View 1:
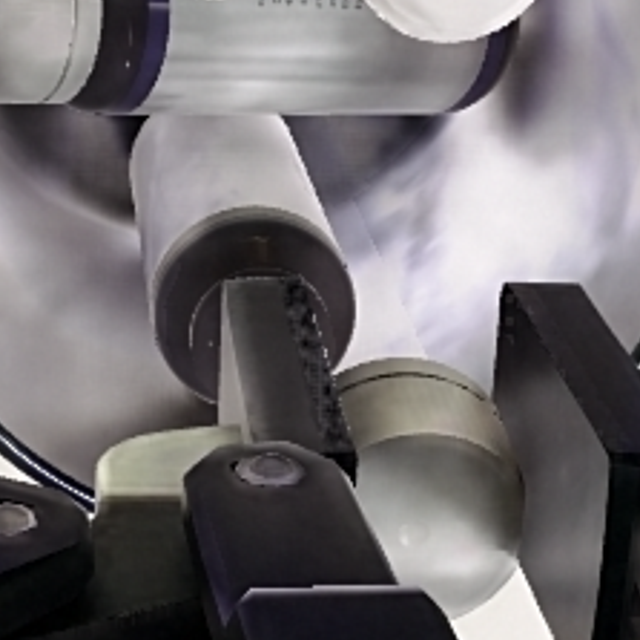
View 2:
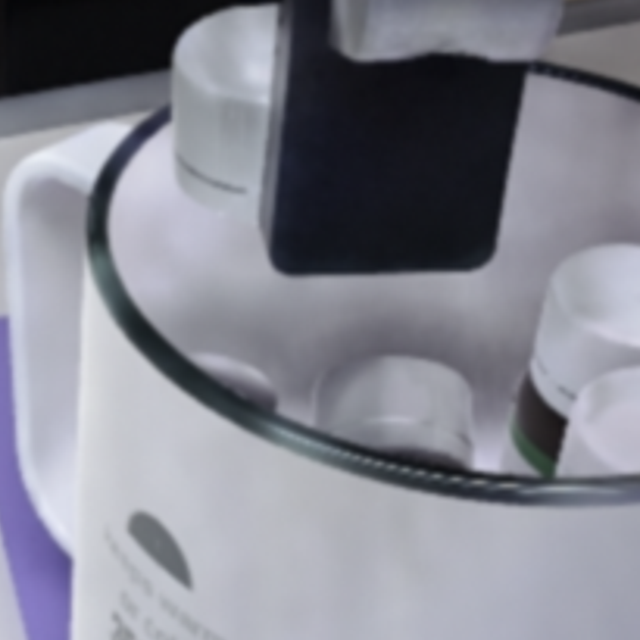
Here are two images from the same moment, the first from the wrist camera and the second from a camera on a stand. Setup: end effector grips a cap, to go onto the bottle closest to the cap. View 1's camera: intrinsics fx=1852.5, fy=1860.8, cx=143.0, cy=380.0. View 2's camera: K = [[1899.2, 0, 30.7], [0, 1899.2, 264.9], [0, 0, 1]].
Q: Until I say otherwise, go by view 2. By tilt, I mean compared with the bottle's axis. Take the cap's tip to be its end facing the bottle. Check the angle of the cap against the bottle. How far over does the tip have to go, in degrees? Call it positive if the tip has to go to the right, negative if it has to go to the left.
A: -5°

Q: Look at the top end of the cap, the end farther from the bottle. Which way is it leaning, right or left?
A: Left

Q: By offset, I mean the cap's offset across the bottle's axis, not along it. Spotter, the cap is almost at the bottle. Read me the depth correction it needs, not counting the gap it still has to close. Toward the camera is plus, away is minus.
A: -6.9 mm

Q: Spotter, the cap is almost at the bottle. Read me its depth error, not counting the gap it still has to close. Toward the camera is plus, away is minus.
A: +6.9 mm

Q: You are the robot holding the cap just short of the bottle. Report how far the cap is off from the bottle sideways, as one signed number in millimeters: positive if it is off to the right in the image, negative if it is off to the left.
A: +5.6 mm

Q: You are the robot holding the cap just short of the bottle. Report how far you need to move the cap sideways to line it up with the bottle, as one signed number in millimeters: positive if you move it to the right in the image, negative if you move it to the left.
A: -5.6 mm
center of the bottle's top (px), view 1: (264, 348)
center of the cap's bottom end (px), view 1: (390, 456)
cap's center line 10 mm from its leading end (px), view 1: (408, 514)
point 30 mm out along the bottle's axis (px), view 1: (298, 470)
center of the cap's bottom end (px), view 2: (281, 167)
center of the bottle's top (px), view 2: (206, 396)
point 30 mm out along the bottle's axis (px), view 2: (225, 171)
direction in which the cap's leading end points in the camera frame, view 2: [0.07, 0.82, 0.56]
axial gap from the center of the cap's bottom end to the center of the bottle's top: 35.3 mm
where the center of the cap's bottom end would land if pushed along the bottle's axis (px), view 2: (252, 440)
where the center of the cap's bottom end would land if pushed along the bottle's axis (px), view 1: (336, 314)
